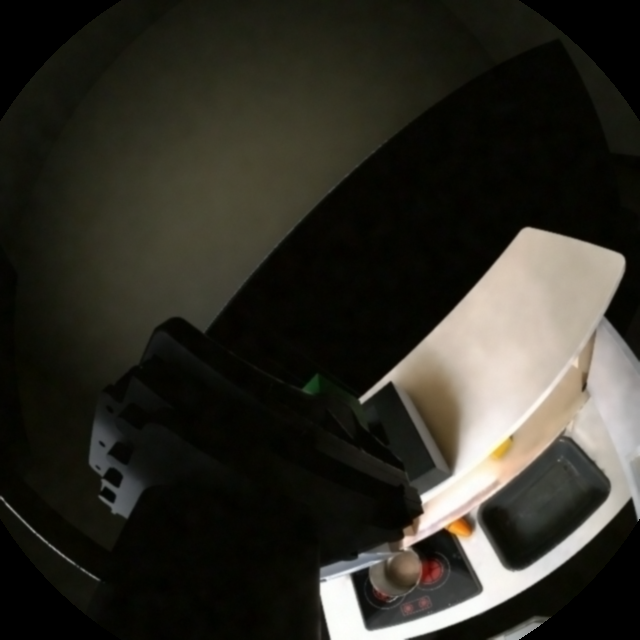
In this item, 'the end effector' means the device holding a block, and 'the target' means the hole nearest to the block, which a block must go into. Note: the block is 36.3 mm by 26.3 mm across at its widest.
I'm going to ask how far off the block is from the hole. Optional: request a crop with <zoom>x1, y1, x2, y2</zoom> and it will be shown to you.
<zoom>290, 370, 430, 510</zoom>
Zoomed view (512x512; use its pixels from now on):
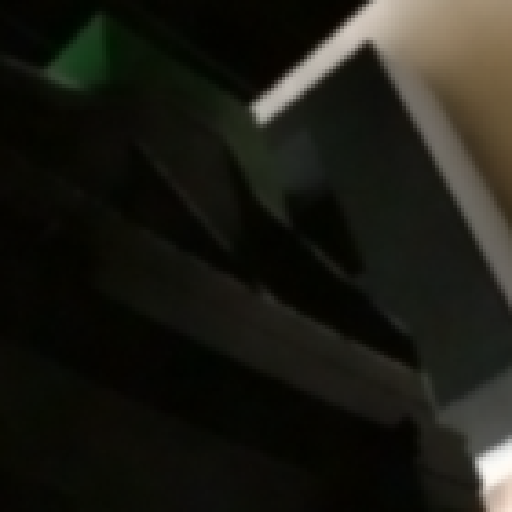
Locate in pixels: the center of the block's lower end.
(224, 215)
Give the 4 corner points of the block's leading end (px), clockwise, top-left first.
(166, 194), (255, 112), (296, 240), (189, 327)
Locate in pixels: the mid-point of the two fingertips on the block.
(134, 157)
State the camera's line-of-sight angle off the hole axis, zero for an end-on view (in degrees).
43
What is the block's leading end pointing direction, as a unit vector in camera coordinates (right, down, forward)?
[0.77, 0.59, 0.26]
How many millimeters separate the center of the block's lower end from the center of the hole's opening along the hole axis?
25 mm
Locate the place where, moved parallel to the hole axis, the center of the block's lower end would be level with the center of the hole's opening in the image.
(301, 257)
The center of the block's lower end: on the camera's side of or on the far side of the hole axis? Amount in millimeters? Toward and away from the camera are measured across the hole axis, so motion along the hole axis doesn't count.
9 mm to the camera's side
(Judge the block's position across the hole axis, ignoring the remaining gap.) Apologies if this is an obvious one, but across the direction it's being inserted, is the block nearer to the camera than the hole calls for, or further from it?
nearer
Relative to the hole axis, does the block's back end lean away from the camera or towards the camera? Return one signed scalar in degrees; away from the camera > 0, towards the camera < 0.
9
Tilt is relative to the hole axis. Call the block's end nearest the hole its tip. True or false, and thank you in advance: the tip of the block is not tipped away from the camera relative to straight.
True
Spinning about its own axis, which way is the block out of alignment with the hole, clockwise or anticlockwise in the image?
It's out anticlockwise.
